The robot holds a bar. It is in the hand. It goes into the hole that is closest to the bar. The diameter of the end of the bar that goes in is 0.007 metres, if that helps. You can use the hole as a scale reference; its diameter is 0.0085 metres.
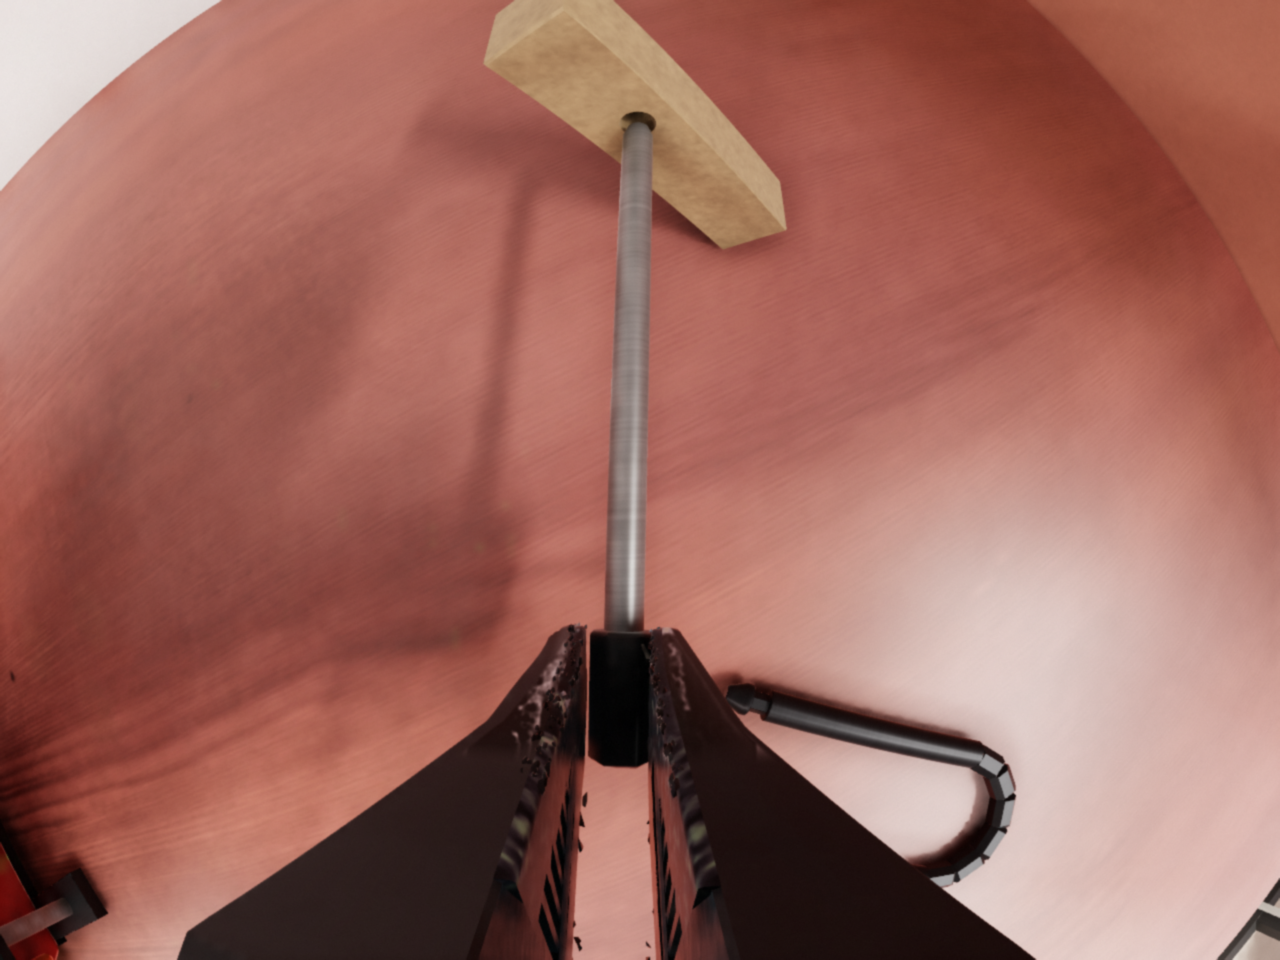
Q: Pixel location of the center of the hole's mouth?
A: (637, 123)

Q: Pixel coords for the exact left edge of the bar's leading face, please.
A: (625, 128)

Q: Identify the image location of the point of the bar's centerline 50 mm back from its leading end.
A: (632, 311)

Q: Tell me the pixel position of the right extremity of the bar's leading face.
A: (651, 129)

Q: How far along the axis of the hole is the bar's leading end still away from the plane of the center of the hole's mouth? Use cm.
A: 0.01 cm

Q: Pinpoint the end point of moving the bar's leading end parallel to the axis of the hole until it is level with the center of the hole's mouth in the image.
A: (638, 128)

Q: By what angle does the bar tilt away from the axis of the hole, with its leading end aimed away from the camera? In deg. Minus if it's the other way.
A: 1

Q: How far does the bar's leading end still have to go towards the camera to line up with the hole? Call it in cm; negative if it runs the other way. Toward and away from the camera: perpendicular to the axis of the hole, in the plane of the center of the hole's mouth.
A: 0.17

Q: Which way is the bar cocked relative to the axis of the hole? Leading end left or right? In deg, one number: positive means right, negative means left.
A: 1
